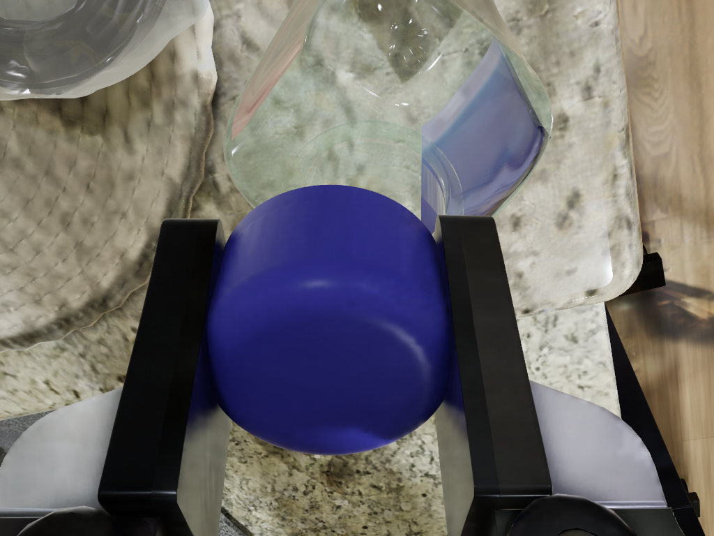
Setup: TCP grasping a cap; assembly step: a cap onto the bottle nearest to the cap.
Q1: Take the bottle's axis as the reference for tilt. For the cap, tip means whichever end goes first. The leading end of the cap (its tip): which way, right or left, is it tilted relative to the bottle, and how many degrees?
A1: Left, 7°
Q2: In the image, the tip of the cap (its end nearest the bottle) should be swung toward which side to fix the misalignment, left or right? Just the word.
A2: right
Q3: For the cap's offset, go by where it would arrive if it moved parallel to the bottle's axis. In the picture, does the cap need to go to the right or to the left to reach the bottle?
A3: It needs to go to the right.
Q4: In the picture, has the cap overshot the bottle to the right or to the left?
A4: It has overshot to the left.
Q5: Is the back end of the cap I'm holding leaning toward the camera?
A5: No.
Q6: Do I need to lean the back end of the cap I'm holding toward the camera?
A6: Yes.
